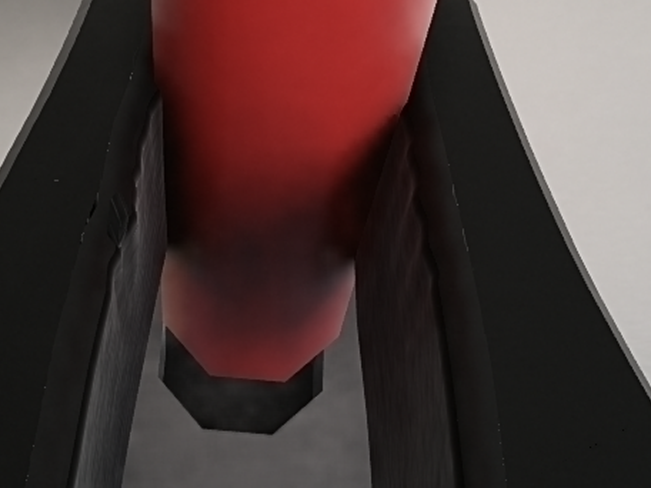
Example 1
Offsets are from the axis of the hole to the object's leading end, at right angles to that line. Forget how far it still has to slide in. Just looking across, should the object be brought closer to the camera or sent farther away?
farther away
